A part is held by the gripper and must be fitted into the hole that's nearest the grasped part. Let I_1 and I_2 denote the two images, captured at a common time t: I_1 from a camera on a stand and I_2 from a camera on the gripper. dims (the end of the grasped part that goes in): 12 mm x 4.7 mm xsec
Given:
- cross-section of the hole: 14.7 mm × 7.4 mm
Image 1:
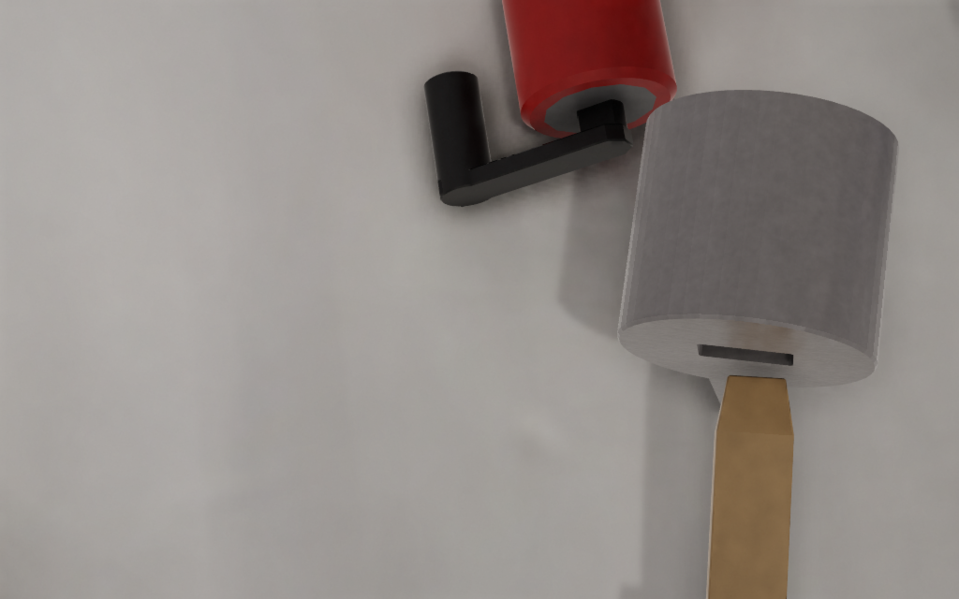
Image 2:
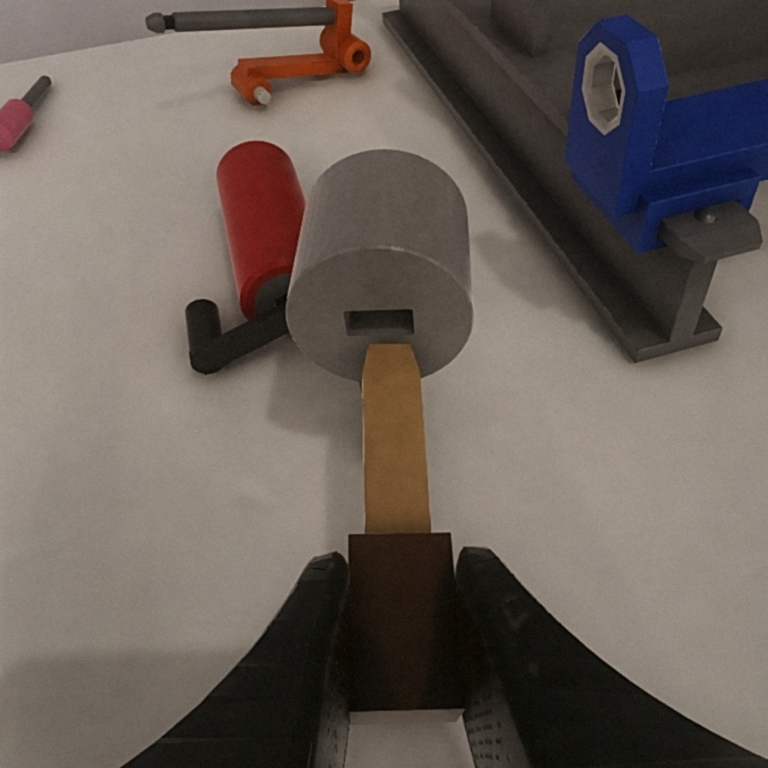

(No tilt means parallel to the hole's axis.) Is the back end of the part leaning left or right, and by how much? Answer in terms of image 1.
Right, 4°
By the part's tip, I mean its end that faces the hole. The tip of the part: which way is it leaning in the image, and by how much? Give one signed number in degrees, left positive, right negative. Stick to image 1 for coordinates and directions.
4°
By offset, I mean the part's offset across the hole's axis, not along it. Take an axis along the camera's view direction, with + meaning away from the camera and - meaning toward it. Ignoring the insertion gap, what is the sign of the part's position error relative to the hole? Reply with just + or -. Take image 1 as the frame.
+
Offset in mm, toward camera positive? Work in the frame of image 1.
-4.7 mm
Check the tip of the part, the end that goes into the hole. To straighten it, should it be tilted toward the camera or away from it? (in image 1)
Away from it
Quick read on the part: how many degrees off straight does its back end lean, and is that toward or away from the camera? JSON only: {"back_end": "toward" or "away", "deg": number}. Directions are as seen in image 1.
{"back_end": "away", "deg": 8}
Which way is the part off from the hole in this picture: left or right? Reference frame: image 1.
right
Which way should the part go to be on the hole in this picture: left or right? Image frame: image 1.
left
